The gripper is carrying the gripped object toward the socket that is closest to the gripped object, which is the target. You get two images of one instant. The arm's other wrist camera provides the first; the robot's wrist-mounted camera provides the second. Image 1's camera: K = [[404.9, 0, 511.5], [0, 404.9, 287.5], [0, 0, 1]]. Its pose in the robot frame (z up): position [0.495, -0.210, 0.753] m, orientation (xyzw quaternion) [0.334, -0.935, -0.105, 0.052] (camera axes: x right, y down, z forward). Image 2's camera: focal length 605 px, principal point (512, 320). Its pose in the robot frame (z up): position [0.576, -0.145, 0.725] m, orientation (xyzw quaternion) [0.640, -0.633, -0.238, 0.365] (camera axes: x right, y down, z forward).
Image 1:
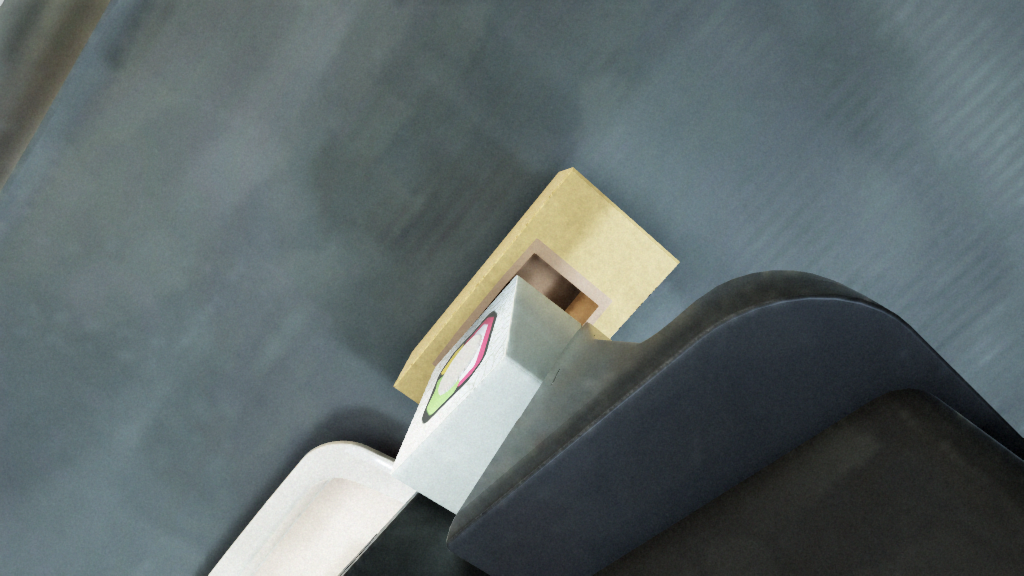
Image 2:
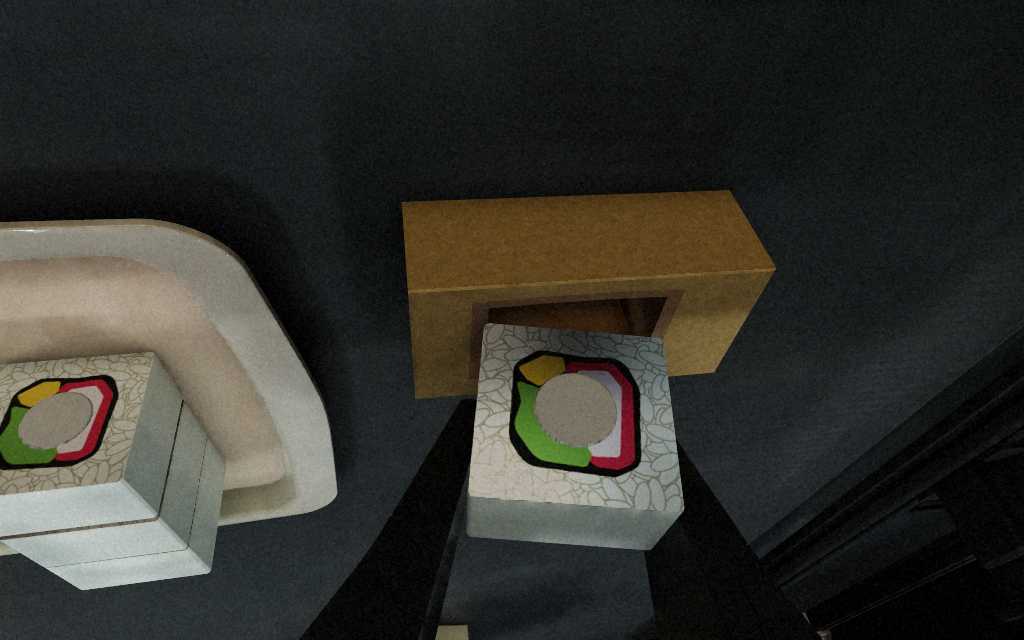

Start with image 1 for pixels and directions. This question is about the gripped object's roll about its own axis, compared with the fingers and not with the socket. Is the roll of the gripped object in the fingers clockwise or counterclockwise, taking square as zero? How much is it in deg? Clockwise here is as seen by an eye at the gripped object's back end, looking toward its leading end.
0.5° counterclockwise
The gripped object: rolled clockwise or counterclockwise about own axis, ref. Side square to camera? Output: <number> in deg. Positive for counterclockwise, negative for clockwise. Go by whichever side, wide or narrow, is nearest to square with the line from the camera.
-29.9
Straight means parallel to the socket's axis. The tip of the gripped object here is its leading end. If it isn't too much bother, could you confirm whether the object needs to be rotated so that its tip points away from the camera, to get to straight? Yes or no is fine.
Yes
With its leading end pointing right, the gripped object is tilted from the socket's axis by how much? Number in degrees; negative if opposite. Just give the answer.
6.8
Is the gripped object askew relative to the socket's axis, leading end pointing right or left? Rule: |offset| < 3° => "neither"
right
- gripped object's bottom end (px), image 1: (505, 346)
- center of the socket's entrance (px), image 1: (521, 332)
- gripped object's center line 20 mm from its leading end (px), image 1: (497, 393)
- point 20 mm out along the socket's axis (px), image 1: (525, 360)
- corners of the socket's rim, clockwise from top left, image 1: (533, 251), (600, 306), (510, 407), (443, 358)
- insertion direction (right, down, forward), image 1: [-0.03, -0.23, 0.97]
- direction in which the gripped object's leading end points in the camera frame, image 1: [0.07, -0.40, 0.91]
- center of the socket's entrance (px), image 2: (571, 336)
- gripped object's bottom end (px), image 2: (566, 358)
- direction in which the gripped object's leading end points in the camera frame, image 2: [0.05, -0.79, 0.61]
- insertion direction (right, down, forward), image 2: [-0.16, -0.77, 0.62]
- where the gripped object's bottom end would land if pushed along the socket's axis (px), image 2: (558, 328)
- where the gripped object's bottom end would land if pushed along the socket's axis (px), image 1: (504, 335)
